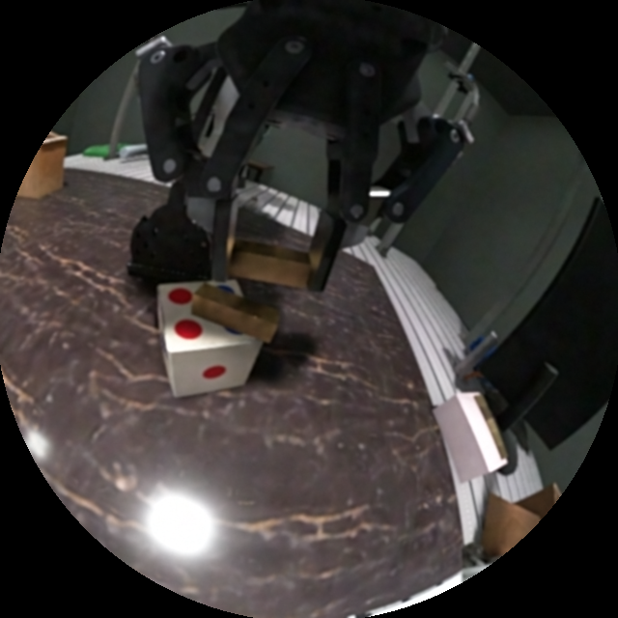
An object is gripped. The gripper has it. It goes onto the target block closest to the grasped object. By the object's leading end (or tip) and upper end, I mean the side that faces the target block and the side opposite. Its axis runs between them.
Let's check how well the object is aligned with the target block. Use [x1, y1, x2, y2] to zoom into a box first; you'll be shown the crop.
[150, 190, 350, 390]
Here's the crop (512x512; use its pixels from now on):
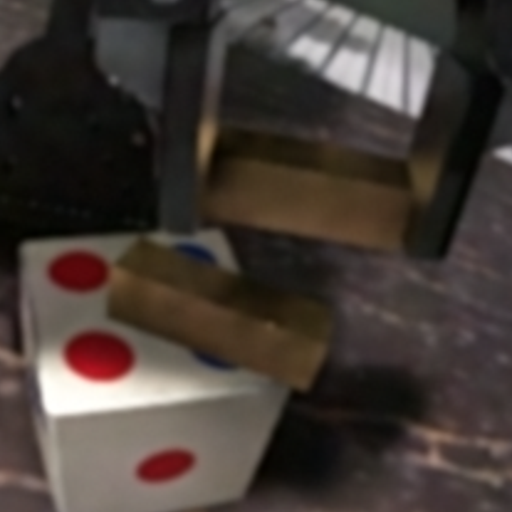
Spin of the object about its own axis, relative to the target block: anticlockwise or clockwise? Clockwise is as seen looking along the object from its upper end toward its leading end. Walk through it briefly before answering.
Across its leading end, its midline runs from (205, 198) to (398, 235)
Matched to the target block, that would run from (207, 195) to (398, 239)
So it's rolled about 4° anticlockwise
Answer: Anticlockwise
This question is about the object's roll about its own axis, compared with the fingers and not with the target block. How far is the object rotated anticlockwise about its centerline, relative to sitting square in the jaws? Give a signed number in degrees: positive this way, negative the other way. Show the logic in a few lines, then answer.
Across its leading end, its midline runs from (205, 198) to (398, 235)
Square in the fingers, that would run from (202, 205) to (397, 228)
So it's rolled about 7° clockwise
Answer: -7
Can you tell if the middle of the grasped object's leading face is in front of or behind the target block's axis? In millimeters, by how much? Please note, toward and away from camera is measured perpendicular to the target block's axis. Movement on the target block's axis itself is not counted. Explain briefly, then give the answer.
Leading end at (301, 216), target block at (225, 287)
Gap along the axis ≈ 14.4 mm
Pushed straight on, it lands at (281, 268)
Its miss has a component of 36.1 px away from the viewer
Scale that way ≈ 2.88 px/mm
Offset = 36.1 / 2.88 = 12.5 mm
Answer: Behind, 12.5 mm
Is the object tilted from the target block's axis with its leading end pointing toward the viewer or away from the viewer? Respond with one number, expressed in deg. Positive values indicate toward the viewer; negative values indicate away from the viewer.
-5
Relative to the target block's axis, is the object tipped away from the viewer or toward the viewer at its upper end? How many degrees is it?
Toward, 5 degrees
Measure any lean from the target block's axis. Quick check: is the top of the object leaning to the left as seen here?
Yes.
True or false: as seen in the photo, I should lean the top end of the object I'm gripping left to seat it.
False
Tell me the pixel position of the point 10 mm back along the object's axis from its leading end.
(309, 176)
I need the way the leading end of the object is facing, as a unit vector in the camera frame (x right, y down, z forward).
[-0.26, 0.70, 0.66]
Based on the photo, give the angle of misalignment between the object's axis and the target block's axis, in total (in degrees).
11 degrees
